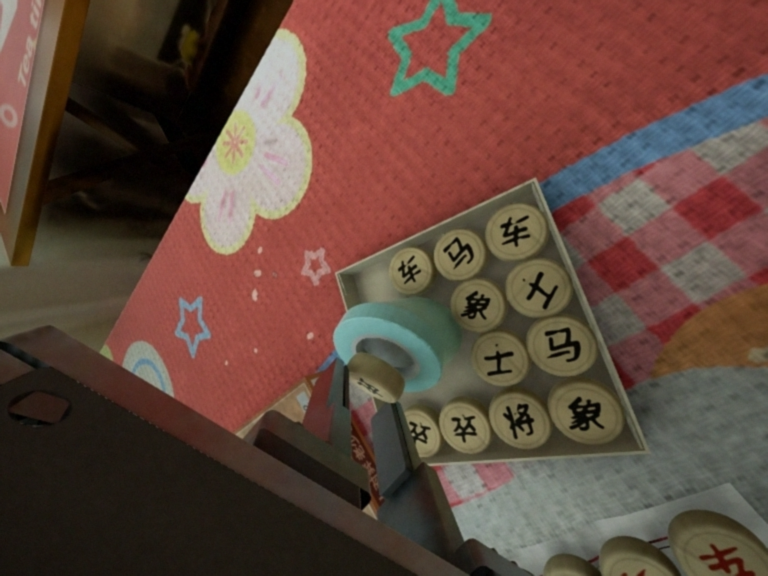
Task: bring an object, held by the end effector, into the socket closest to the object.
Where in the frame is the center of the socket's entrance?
(384, 358)
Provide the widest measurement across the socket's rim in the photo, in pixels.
63
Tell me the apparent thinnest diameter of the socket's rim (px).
34
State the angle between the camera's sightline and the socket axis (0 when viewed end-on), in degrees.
58
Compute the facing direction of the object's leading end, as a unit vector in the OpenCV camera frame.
[0.48, -0.73, 0.49]
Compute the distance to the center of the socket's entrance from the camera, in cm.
14.9 cm
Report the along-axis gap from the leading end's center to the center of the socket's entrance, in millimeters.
5
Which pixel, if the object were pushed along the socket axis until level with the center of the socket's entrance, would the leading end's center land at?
(384, 358)
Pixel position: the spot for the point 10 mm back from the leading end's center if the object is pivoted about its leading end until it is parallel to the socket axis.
(373, 385)
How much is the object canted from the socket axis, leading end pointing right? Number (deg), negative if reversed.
6
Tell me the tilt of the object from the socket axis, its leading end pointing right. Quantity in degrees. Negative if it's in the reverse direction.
6
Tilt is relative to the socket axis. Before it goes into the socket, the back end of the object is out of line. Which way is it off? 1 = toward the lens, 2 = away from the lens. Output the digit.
2
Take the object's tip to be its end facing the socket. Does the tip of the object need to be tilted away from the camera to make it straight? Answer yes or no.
yes
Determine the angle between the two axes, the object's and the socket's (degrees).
15
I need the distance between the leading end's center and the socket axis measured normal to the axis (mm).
0
